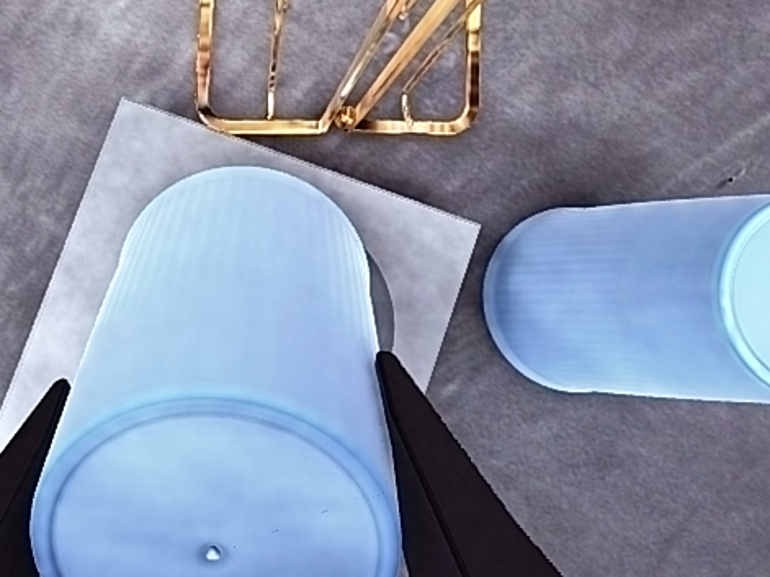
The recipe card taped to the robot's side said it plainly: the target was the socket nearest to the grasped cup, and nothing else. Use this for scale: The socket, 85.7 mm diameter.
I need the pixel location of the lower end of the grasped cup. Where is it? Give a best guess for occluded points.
(242, 291)
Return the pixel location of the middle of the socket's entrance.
(277, 325)
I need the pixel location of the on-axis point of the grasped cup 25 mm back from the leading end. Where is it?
(238, 322)
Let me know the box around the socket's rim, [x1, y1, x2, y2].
[159, 208, 394, 445]
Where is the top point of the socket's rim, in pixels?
(276, 208)
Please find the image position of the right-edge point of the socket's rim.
(394, 325)
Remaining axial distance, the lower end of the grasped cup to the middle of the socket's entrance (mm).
Hard to tell when looking along the axis: roughly 7 to 28 mm. A side view would settle it.
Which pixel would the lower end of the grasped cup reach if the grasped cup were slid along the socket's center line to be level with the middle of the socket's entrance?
(241, 291)
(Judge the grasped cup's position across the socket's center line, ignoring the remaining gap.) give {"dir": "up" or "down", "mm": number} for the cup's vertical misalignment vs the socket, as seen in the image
{"dir": "up", "mm": 12}
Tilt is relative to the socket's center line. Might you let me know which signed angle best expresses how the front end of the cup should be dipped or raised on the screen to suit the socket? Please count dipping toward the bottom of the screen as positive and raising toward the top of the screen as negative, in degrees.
+23°
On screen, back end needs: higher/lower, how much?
Higher, 23°
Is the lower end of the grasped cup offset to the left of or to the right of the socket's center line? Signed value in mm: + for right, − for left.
-13
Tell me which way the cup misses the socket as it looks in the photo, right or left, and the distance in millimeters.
Left, 13 millimeters
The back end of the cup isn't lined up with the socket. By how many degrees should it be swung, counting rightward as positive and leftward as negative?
+3°
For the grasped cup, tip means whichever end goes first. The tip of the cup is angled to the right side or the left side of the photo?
It is angled to the right side.
